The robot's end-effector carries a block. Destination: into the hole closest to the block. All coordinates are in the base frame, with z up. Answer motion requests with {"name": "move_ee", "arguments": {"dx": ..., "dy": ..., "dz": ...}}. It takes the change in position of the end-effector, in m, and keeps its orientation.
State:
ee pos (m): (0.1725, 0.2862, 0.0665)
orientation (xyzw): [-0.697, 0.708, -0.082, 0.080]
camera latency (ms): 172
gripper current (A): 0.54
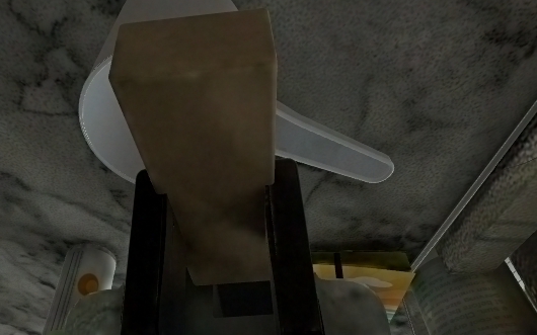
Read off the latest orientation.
[-0.697, 0.708, -0.082, 0.080]
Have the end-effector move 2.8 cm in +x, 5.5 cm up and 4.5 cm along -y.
{"name": "move_ee", "arguments": {"dx": 0.0280, "dy": -0.0450, "dz": 0.0550}}
